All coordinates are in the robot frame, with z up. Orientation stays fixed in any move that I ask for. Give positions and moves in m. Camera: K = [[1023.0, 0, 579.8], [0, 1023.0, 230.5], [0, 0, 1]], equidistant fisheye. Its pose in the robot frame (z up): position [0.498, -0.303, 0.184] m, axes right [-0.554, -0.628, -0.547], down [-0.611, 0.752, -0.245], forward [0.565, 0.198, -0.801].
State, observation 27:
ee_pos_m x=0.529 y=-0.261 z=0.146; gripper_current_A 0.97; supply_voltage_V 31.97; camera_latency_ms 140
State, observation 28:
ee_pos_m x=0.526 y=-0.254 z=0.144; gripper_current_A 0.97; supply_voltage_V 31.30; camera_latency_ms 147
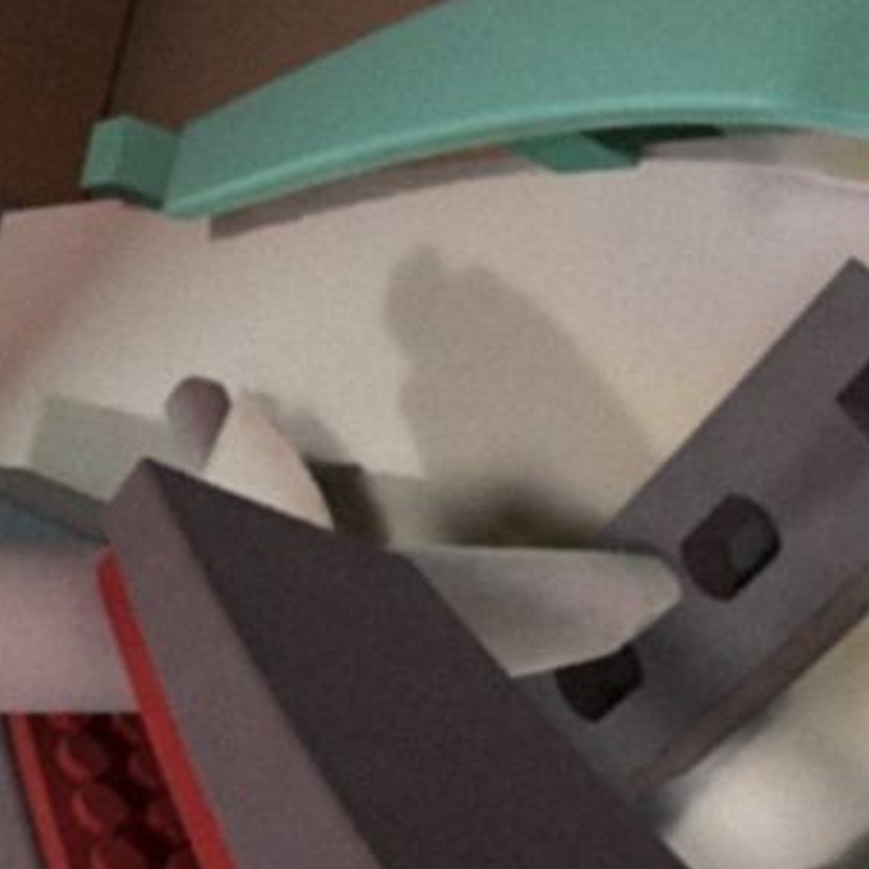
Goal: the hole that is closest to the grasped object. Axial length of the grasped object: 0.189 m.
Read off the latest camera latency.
147 ms
